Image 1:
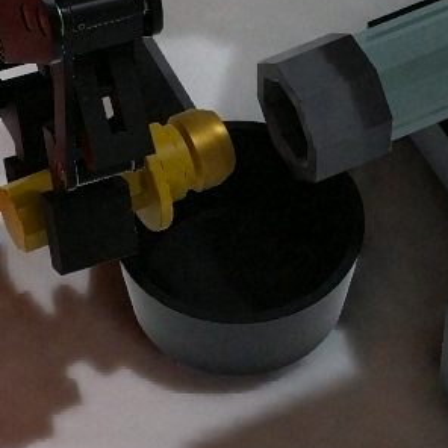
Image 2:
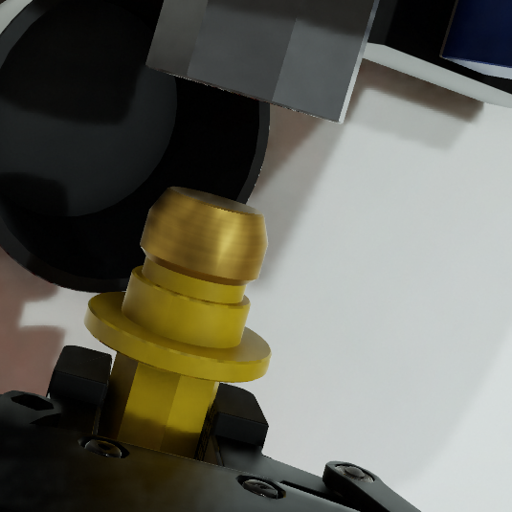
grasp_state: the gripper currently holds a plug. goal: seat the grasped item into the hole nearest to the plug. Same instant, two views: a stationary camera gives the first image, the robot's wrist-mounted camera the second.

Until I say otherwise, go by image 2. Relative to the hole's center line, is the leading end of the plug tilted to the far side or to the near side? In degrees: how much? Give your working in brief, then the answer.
If it were straight, the plug would be seen about 97° from end-on
It's seen about 96° from end-on
Its rear end leans 97 - 96 = 1° to the near side, so its leading end points to the far side
Answer: far side, 1°
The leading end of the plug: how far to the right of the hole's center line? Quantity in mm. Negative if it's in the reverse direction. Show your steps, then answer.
Leading end at x=216, y=200, hole at x=245, y=96
Gap along the axis ≈ 15.9 mm
Pushed straight in, it lands at x=246, y=96
Its miss has a component of 1.1 px right
Scale that way ≈ 6.77 px/mm
Offset = 1.1 / 6.77 = 0.2 mm
Answer: 0.2
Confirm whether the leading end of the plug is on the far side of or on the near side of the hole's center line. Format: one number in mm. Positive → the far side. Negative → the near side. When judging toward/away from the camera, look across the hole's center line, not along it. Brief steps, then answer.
Image 2: leading end at x=216, y=200, hole at x=245, y=96
Image 1: leading end at x=221, y=140, hole at x=285, y=122
Let g be the gap along the axis, d the offset away from image 2's camera, and s the offset to the right in image 2
s ≈ 0.2 mm
In image 2 it looks 15.9 mm out along the axis: 1.0 g = 15.9
In image 1 it looks -1.6 mm across the axis (down is positive): 0.94 d + 0.34 s = -1.6
Solving: g = 15.9 mm, d = -1.8 mm
Answer: -1.8
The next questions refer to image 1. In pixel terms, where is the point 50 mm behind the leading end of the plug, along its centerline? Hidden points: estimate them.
x=19, y=217
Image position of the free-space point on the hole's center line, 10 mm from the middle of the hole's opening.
x=246, y=138
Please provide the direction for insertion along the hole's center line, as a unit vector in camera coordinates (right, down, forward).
[0.87, -0.36, 0.32]
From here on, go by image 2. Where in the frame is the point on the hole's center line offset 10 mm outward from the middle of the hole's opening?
x=226, y=160
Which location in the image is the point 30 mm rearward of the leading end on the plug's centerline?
x=160, y=395
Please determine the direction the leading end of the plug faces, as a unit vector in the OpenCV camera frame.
[0.27, -0.96, -0.01]
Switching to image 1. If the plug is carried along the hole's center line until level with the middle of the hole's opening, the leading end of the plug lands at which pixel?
x=283, y=115
